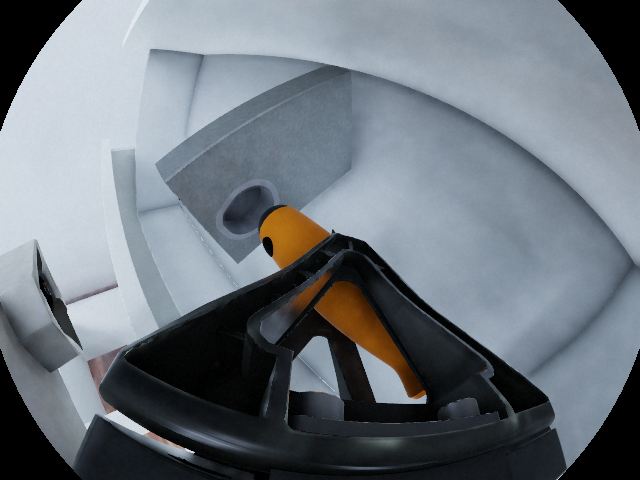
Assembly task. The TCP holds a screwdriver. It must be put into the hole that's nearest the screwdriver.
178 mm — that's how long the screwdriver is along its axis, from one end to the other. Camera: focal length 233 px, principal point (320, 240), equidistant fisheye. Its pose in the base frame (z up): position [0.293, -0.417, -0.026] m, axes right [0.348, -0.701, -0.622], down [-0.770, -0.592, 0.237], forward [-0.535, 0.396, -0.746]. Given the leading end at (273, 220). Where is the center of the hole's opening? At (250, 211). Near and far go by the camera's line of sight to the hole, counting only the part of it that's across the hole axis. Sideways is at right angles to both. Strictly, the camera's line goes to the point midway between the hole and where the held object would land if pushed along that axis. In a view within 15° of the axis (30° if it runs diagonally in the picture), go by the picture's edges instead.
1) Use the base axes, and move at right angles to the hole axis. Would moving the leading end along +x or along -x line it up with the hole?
-x
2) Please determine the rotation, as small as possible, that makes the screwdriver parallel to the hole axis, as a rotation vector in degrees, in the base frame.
[7, 0, -3]
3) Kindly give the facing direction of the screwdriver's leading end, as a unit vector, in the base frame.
[-0.05, 0.99, -0.12]
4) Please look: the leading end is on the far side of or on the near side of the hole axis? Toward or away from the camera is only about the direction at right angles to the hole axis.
far side
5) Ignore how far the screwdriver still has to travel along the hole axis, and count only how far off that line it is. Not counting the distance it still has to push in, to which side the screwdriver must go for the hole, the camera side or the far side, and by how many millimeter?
To the camera side, 3.6 mm.
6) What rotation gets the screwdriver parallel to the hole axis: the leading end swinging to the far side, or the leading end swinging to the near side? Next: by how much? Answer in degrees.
near side, 7.4 degrees
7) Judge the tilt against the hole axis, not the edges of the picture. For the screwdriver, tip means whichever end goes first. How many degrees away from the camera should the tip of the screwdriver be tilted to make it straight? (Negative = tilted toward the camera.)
-7.4°
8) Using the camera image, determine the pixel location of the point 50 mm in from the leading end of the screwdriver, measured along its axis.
(345, 291)
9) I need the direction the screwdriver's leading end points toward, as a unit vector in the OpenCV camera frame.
[-0.64, -0.57, 0.51]
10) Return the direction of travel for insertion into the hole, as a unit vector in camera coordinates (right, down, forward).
[-0.70, -0.59, 0.40]
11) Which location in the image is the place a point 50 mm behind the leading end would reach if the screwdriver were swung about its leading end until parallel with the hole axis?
(351, 290)
